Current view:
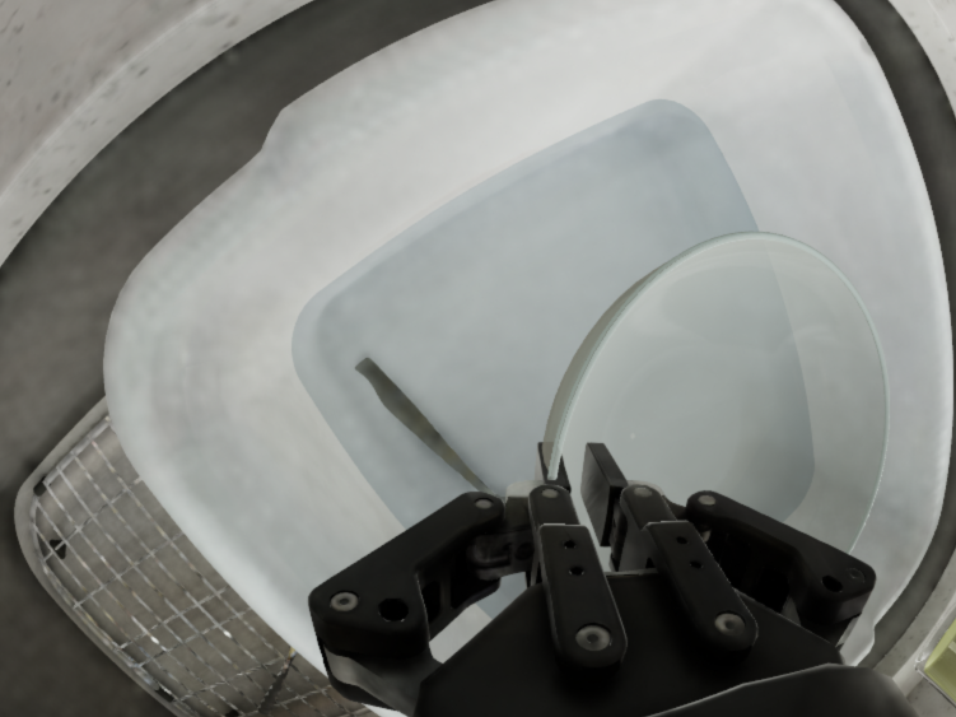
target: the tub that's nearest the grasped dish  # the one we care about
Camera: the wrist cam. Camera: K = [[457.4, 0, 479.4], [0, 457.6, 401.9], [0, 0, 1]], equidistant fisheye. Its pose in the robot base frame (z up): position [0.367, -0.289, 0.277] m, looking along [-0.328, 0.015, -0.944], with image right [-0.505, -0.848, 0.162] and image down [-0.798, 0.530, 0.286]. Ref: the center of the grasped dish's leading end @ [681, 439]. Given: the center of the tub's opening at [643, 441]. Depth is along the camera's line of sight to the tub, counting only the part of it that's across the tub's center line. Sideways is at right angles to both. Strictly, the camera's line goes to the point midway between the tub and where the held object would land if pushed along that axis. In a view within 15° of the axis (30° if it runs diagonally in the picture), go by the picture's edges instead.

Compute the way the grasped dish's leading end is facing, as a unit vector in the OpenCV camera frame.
[-0.15, -0.17, 0.97]
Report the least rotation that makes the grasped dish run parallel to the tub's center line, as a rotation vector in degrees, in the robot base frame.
[-3, -6, 0]
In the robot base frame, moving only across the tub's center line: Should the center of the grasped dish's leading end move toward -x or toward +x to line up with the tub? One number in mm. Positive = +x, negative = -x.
-5
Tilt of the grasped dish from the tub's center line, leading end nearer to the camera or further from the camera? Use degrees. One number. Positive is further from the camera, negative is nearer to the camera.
4
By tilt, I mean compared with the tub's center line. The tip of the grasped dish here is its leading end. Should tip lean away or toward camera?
toward
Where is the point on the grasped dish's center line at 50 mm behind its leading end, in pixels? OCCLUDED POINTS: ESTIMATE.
[743, 467]
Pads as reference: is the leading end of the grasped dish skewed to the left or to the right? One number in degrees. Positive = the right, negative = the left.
-9
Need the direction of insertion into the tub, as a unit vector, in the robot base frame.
[0.00, 0.00, -1.00]
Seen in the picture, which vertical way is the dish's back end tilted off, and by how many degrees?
Up, 6°
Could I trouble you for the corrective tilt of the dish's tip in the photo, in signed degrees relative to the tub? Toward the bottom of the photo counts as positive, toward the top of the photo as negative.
-6°
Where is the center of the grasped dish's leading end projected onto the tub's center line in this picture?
[666, 459]
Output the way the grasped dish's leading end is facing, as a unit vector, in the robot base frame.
[-0.11, 0.05, -0.99]
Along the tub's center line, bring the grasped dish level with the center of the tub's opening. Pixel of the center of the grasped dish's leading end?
[656, 422]
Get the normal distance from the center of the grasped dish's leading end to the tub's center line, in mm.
13 mm
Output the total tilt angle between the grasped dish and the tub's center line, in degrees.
7°
